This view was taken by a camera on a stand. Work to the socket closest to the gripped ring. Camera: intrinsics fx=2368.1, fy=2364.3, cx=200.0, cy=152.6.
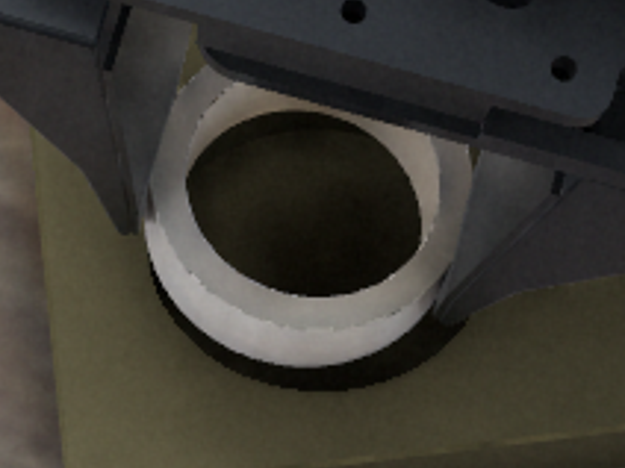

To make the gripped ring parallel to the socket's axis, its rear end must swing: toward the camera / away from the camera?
away

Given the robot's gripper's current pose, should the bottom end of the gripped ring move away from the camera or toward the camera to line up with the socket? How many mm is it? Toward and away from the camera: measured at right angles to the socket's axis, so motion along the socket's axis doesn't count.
0.2 mm toward

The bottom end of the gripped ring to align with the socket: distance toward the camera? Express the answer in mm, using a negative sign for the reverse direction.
0.2

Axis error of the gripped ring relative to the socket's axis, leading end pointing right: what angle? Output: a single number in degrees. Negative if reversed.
-6

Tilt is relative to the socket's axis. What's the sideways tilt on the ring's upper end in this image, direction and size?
Right, 6°

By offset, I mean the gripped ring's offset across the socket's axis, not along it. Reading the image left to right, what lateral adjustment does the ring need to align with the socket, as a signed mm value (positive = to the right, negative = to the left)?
+2.6 mm

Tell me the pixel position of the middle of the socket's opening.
(318, 237)

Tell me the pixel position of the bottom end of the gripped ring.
(300, 220)

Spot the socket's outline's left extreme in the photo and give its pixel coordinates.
(147, 230)

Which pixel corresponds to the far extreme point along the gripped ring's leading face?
(308, 80)

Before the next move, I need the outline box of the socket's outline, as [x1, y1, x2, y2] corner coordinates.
[147, 96, 490, 390]

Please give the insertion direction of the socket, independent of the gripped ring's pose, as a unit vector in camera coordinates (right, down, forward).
[0.02, 0.53, 0.85]

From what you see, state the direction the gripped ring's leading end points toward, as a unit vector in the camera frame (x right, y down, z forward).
[-0.07, 0.40, 0.91]

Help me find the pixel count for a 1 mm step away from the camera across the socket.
6.4

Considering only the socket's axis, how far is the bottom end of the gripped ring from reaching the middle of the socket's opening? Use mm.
4.1 mm

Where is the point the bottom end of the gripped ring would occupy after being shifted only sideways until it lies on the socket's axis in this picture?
(319, 222)

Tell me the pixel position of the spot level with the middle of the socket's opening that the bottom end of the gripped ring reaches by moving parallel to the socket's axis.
(299, 236)
